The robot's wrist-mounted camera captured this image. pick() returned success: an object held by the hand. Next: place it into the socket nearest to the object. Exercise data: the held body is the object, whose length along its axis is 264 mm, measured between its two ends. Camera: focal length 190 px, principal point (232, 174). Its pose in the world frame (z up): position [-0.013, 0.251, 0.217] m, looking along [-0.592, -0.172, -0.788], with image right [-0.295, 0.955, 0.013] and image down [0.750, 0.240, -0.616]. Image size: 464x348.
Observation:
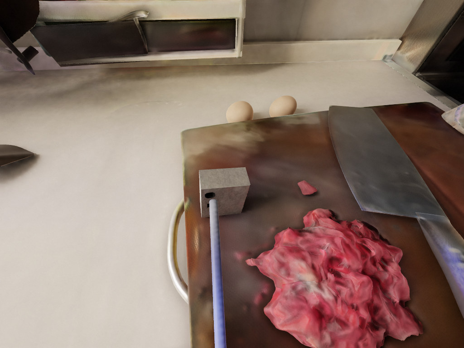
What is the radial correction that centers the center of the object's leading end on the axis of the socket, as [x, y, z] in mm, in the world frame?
[1.1, -2.0, -1.7]

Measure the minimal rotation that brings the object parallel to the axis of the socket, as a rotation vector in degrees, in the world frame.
[3, -6, 5]

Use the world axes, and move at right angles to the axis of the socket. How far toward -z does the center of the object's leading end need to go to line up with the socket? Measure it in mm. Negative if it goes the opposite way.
2

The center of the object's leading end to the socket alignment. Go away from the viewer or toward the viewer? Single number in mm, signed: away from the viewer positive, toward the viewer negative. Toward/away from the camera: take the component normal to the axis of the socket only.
2

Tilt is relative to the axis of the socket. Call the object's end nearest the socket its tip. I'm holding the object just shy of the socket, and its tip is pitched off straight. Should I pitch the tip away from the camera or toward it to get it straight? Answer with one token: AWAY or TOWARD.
AWAY

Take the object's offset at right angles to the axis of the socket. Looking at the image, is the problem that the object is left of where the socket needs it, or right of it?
It's right of it.

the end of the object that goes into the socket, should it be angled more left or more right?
left

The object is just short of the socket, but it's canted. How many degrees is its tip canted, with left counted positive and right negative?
-5°

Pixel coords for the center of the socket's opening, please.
(210, 195)

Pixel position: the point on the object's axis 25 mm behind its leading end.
(214, 231)

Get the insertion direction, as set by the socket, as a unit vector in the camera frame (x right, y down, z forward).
[-0.18, -0.78, 0.60]

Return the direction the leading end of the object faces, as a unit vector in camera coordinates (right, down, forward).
[-0.10, -0.85, 0.51]

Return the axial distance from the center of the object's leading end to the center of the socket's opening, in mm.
6

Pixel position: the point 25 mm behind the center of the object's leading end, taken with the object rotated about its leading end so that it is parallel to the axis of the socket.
(217, 229)

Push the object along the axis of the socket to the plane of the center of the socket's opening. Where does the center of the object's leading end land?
(212, 193)
